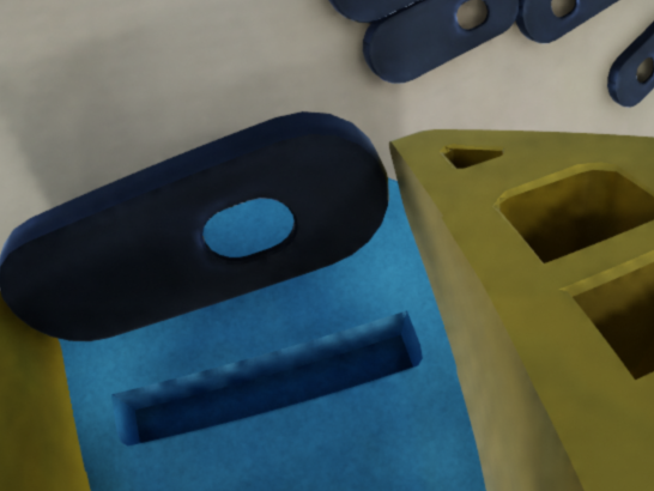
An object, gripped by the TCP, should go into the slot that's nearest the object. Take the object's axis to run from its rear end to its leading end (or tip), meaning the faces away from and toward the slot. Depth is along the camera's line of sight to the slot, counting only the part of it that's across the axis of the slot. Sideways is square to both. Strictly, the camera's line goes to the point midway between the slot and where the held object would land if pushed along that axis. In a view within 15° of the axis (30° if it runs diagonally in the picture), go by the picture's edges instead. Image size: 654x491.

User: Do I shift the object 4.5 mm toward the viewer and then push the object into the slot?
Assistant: No. Tilt the object's rear end 4° to the right and 17° toward the viewer, pivoting on its leading end. Roll it 3° anticlockwise, as seen from its rear end. Then make that move, and push it straight in.
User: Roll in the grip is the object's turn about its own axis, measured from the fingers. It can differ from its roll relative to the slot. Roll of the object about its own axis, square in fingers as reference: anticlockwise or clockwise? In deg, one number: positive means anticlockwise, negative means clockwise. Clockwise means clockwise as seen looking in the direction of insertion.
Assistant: 1
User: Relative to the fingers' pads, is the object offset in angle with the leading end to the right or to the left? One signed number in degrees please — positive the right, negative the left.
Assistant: -1
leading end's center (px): [214, 296]
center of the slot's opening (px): [264, 383]
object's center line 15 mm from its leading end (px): [161, 213]
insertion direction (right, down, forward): [0.20, 0.50, 0.84]
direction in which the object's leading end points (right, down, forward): [0.37, 0.67, 0.65]
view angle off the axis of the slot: 18°
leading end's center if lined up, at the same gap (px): [232, 322]
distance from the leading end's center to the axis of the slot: 4.5 mm
